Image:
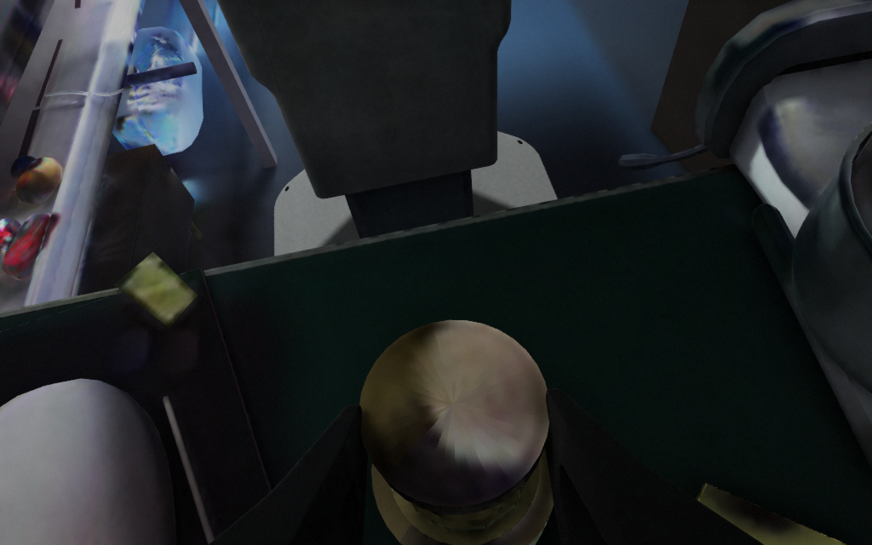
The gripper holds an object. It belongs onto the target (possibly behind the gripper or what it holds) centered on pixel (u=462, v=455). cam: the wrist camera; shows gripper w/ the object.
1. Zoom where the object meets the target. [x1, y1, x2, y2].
[320, 225, 640, 545]
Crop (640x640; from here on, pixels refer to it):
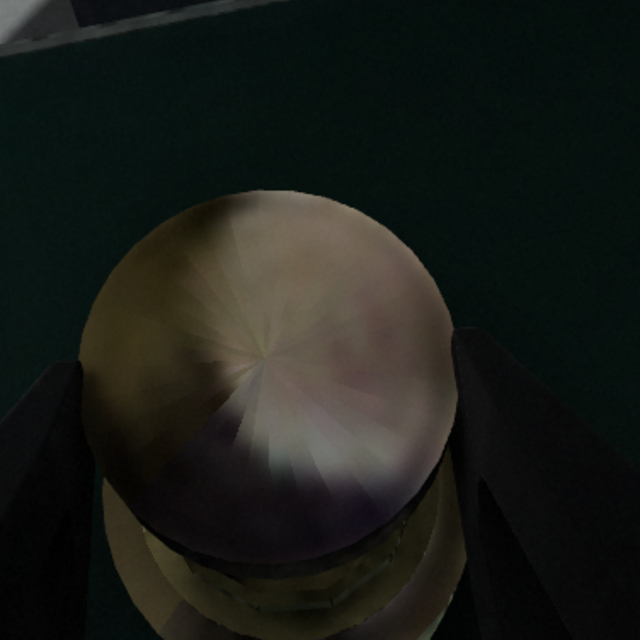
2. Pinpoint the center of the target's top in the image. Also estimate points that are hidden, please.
x=283, y=460
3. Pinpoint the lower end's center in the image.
x=270, y=384
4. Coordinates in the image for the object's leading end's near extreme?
x=312, y=575
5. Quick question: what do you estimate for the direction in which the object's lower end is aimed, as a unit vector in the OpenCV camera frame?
[0.10, 0.55, 0.83]
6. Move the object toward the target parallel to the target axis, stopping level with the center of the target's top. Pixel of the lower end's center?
x=282, y=442
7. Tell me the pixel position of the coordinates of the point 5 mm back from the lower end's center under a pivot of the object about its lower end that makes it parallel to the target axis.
x=267, y=369
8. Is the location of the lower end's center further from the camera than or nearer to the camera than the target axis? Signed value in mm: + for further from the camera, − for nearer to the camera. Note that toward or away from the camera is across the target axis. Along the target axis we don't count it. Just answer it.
2.2
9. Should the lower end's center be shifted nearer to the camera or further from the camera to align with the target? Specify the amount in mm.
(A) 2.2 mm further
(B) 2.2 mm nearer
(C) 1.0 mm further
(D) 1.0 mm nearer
B
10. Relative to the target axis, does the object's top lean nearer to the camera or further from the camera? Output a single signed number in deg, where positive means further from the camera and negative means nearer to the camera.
0
